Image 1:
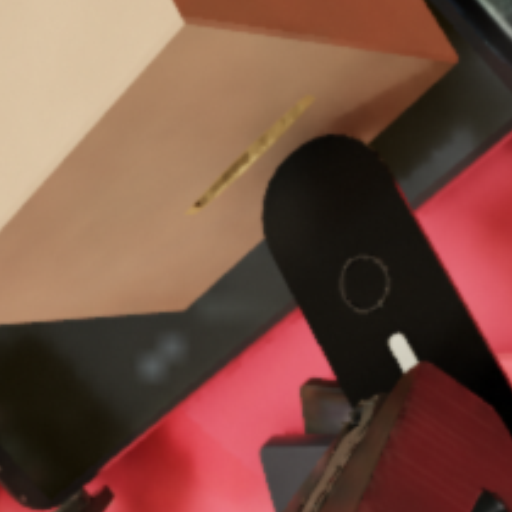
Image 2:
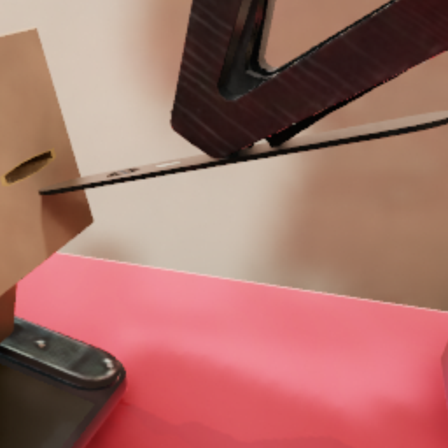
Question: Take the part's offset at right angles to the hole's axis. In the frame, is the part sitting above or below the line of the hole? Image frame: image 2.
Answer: Below
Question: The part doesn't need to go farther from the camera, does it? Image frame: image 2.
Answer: No, it doesn't.
